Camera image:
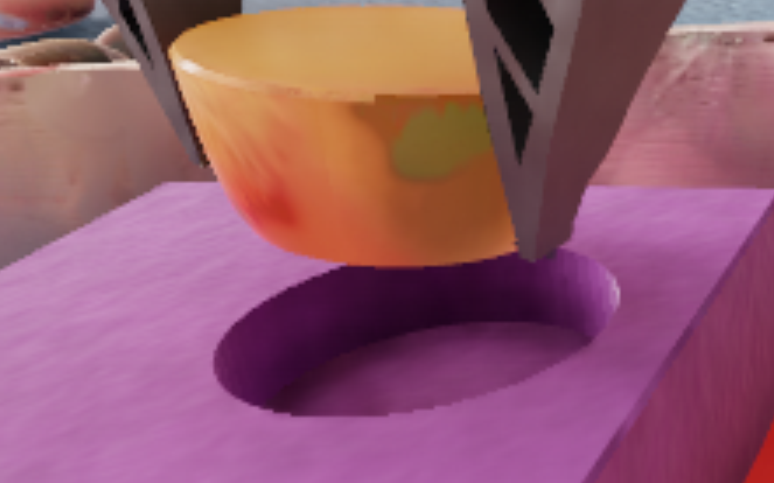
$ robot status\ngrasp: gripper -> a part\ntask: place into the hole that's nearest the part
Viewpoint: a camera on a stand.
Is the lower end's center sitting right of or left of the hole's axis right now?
right
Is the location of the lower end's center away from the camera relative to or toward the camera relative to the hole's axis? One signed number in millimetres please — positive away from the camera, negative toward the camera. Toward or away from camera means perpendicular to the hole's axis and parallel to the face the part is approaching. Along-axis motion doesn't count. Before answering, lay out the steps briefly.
Lower end at (407, 213), hole at (420, 317)
Gap along the axis ≈ 9.3 mm
Pushed straight in, it lands at (425, 299)
Its miss has a component of 16.9 px away from the camera
Scale that way ≈ 3.92 px/mm
Offset = 16.9 / 3.92 = 4.3 mm
Answer: 4.3
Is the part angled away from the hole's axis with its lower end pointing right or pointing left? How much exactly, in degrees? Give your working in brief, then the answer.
Lower end at (407, 213)
10 mm back along its center line: (404, 113)
If it were straight, that would be at (386, 114)
The difference has a component of 17.5 px right
At about 10.84 px/mm, that's 17.5 / 10.84 = 1.6 mm
Its top leans asin(1.6 / 10) = 9° that way, so its lower end points left
Answer: left, 9 deg
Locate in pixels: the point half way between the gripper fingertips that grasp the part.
(419, 194)
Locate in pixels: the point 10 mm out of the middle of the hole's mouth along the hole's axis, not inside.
(401, 222)
